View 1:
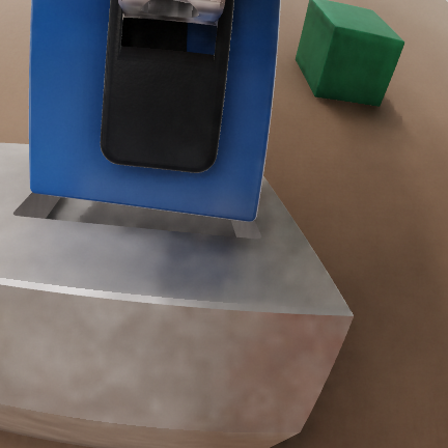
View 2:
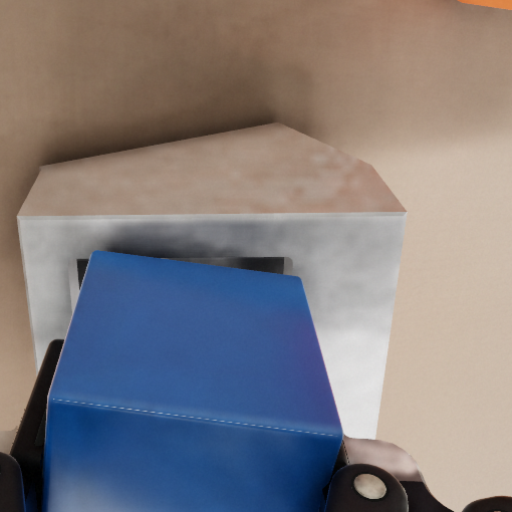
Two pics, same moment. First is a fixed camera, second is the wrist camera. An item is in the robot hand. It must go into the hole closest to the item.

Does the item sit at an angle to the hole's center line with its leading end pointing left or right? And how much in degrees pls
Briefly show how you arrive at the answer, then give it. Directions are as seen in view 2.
Leading end at (183, 346)
30 mm back along its center line: (180, 438)
If it were straight, that would be at (184, 437)
The difference has a component of 4.1 px left
At about 4.91 px/mm, that's 4.1 / 4.91 = 0.8 mm
Its back end leans asin(0.8 / 30) = 2° that way, so its leading end points right
So: right, 2 degrees
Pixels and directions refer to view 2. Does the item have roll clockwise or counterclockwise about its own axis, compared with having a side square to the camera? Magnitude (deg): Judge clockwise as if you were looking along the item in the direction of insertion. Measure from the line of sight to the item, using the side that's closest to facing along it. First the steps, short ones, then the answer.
Across its leading end, its midline runs from (84, 333) to (282, 359)
Square to the camera, that would run from (84, 341) to (283, 350)
So it's rolled about 6° clockwise
So: clockwise, 6 degrees
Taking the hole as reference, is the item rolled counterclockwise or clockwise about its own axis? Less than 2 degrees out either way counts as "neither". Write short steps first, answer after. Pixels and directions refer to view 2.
Across its leading end, its midline runs from (84, 333) to (282, 359)
Matched to the hole, that would run from (84, 345) to (283, 347)
So it's rolled about 8° clockwise
So: clockwise
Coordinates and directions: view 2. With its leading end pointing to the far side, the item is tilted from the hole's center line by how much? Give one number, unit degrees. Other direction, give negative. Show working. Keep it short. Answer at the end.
If it were straight, the item would be seen about 37° from end-on
It's seen about 38° from end-on
Its back end leans 38 - 37 = 1° to the far side, so its leading end points to the near side
So: -1
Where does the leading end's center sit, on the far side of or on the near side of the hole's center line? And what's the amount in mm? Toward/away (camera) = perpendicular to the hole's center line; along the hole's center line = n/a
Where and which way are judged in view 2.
near side, 3.3 mm
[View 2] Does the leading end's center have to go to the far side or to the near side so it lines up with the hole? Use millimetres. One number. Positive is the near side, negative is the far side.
-3.3
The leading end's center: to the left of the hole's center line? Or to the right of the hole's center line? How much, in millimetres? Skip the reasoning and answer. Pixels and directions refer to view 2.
right, 0.6 mm
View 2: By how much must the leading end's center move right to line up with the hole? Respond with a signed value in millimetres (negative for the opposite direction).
-0.6
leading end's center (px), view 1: (156, 178)
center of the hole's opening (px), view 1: (143, 186)
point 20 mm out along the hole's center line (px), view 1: (149, 110)
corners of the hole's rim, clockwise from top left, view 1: (68, 154), (229, 168), (263, 239), (10, 215)
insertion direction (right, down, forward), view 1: [-0.06, 0.92, 0.39]
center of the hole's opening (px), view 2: (181, 350)
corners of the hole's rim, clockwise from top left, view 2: (67, 258), (293, 256), (282, 431), (83, 431)
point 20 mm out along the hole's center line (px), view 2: (181, 406)
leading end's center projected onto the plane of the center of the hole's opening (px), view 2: (183, 339)
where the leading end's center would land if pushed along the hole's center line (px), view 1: (155, 188)
